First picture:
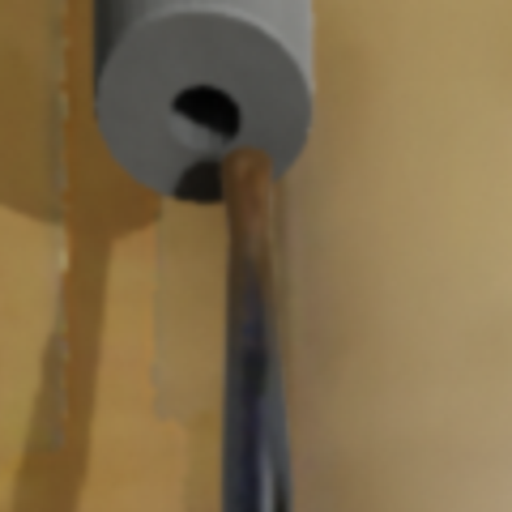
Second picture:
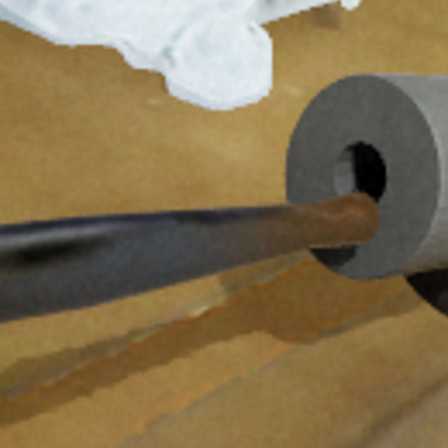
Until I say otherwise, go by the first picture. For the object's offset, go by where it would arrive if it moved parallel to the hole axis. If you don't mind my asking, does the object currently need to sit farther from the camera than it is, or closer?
closer
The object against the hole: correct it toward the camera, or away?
toward the camera
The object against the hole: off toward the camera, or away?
away
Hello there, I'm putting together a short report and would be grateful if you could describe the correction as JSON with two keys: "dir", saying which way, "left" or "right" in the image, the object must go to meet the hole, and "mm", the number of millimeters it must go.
{"dir": "left", "mm": 4}
